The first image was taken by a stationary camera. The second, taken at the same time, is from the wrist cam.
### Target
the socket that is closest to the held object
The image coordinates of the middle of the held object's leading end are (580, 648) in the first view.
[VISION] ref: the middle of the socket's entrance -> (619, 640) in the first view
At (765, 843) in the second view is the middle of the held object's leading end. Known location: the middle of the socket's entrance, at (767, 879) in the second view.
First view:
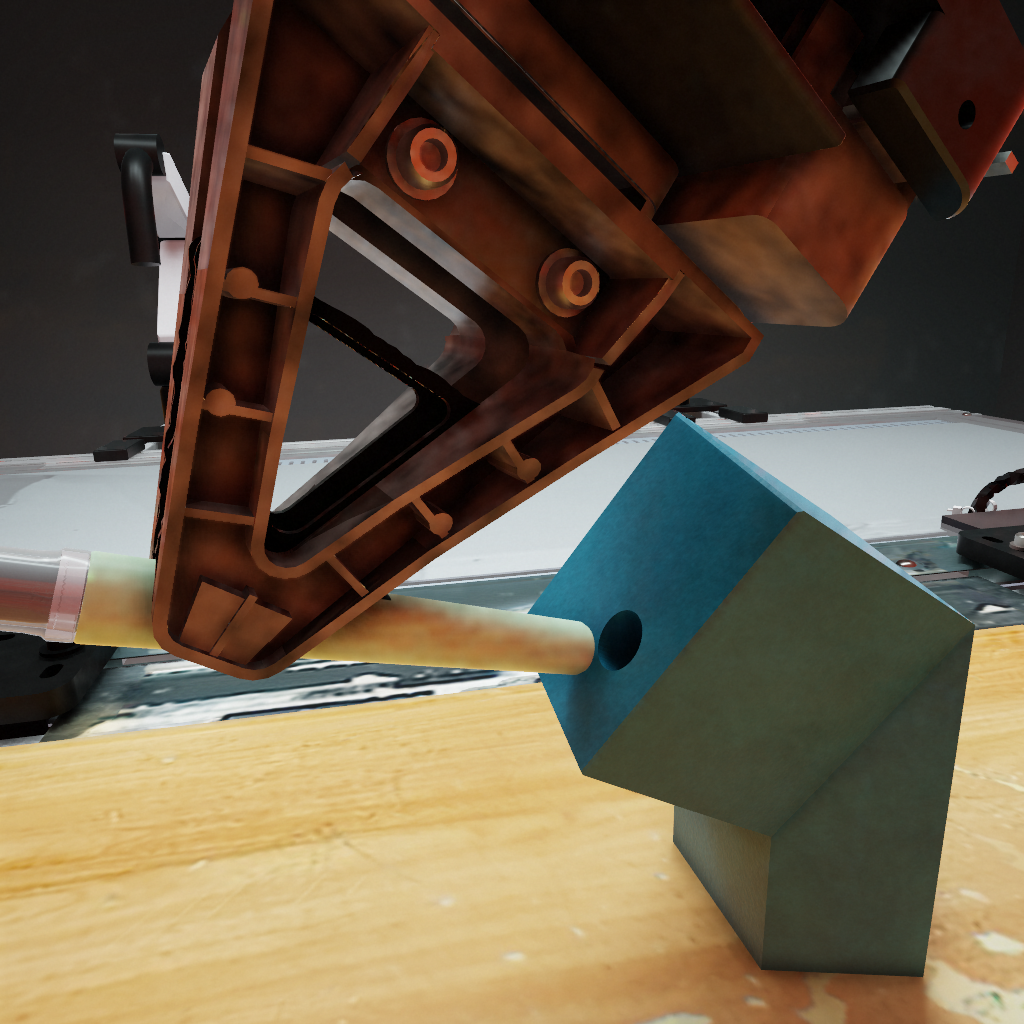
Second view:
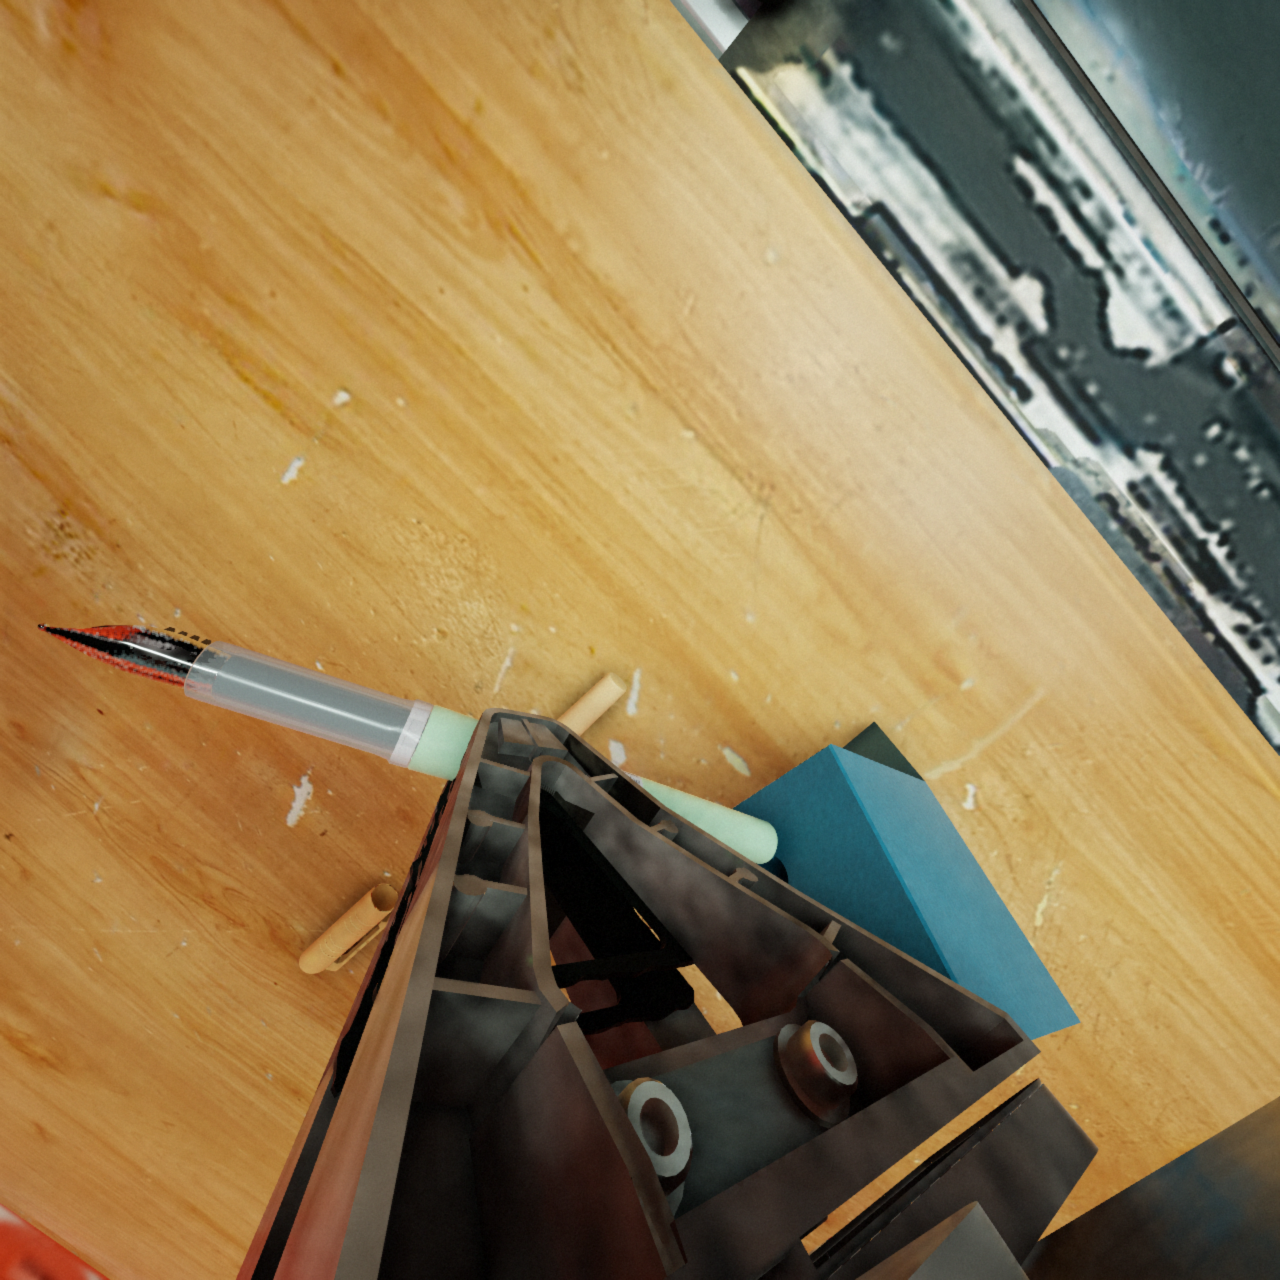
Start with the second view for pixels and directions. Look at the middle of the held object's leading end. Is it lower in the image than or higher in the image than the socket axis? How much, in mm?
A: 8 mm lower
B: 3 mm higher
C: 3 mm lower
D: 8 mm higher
D
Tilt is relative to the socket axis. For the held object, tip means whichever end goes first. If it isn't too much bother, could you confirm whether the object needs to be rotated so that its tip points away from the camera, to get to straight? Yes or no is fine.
Yes
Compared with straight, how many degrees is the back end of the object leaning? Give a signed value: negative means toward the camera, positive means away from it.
+12°
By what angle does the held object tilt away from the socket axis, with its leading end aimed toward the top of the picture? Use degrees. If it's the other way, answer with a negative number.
-6
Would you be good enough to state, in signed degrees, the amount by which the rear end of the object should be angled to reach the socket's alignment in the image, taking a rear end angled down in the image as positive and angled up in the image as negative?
+6°
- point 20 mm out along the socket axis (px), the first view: (529, 599)
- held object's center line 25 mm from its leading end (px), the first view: (457, 635)
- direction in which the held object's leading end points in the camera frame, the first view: [0.84, 0.18, 0.51]
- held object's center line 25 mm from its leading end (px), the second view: (674, 815)
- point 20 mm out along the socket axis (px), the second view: (707, 873)
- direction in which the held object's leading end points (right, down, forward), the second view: [0.86, 0.38, 0.35]
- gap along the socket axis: 2 mm
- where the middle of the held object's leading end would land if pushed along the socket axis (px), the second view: (771, 844)
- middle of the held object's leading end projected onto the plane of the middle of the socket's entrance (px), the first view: (589, 652)
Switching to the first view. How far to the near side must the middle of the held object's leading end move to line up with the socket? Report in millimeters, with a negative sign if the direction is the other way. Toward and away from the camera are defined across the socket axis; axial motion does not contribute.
6
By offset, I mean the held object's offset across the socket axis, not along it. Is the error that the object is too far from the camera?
Yes
